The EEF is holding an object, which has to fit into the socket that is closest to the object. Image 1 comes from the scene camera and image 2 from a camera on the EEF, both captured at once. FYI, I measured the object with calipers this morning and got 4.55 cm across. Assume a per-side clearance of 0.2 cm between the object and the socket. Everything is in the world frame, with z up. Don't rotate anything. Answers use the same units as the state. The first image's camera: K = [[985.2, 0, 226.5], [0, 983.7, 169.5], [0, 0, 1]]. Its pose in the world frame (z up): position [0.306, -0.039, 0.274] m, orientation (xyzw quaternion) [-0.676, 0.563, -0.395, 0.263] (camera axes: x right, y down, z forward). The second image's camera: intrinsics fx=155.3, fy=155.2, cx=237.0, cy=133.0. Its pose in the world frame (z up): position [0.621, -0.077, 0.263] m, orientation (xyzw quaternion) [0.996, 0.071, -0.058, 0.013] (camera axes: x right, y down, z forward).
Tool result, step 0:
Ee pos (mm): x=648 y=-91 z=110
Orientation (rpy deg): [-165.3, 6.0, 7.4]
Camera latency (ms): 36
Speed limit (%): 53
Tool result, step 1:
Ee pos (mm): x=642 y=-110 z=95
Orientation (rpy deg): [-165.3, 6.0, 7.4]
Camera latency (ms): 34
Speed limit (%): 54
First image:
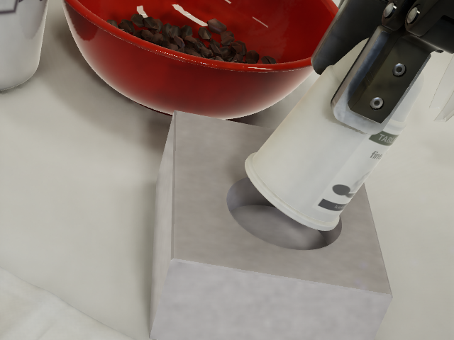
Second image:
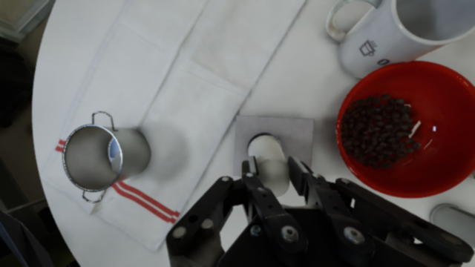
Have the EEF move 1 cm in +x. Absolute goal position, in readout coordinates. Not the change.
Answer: x=652 y=-110 z=95
